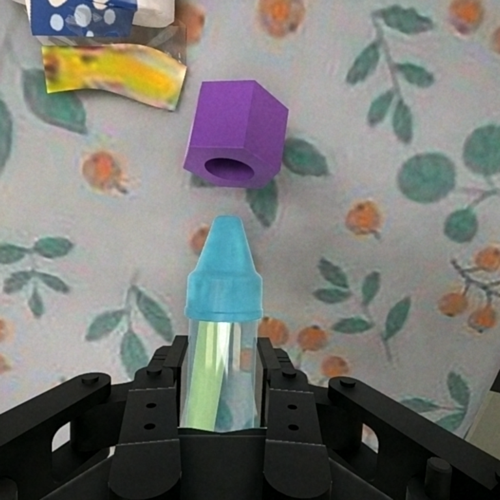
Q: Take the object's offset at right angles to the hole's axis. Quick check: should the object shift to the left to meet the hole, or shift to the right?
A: It should shift to the left.

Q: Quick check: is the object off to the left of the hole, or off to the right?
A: It's off to the right.

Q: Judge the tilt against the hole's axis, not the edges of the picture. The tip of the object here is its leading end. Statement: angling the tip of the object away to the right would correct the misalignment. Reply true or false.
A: true

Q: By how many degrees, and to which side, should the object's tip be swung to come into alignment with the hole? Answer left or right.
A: 7 degrees, right

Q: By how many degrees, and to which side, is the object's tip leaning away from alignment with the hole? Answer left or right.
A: 7 degrees, left

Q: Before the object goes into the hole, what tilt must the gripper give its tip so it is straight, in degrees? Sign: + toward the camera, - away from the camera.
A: -10°

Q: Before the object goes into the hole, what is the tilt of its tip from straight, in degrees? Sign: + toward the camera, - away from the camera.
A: +10°
